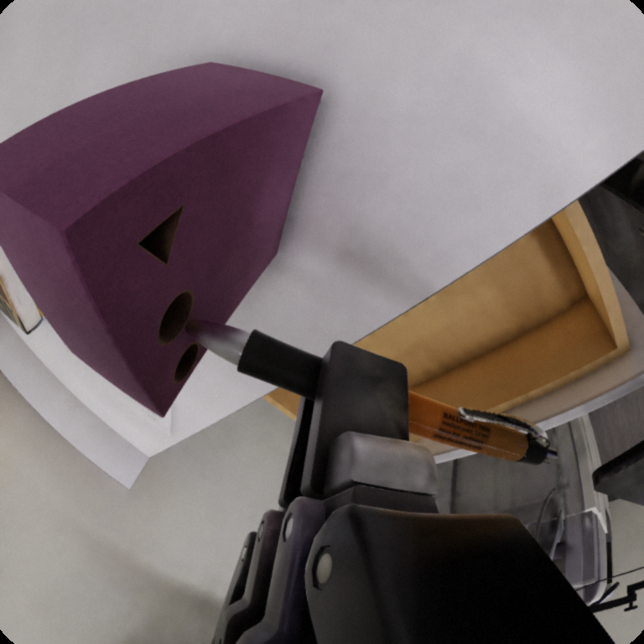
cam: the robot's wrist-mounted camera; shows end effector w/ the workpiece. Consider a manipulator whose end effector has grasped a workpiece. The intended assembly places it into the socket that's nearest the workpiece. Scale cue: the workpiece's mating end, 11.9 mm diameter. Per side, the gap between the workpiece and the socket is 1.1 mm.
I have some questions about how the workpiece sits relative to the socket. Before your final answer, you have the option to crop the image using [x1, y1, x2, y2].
[130, 190, 360, 420]
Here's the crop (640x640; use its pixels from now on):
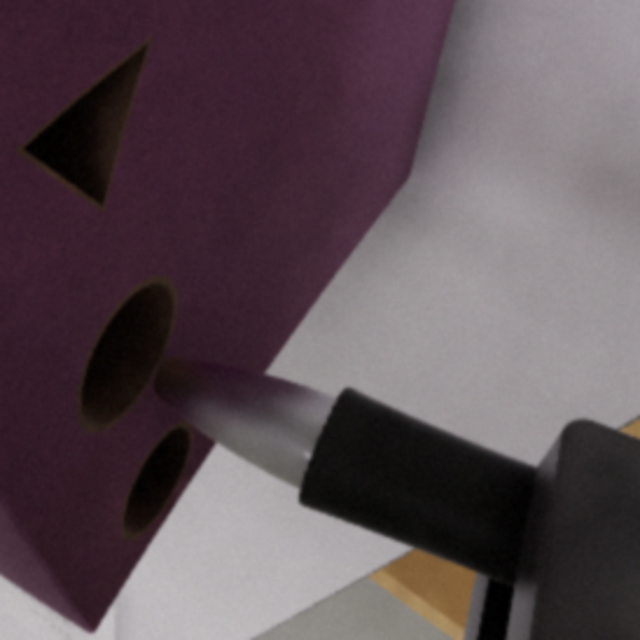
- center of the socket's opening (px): [129, 355]
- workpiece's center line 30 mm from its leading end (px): [452, 498]
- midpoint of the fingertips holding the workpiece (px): [624, 520]
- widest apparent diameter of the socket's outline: 156 px
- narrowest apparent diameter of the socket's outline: 62 px
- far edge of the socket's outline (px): [154, 369]
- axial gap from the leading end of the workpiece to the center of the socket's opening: 1.7 mm
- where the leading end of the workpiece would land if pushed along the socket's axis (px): [146, 366]
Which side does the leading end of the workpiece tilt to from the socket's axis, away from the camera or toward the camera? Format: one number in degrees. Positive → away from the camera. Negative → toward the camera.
-5
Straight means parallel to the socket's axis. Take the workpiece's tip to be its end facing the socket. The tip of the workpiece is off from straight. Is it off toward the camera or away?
toward
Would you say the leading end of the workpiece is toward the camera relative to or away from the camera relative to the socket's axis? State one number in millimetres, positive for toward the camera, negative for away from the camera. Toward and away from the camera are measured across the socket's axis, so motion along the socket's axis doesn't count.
-4.9
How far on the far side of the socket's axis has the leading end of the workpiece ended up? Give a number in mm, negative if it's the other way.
4.9
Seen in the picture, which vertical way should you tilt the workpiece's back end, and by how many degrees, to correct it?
Down, 5°
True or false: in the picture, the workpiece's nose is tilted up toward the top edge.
False
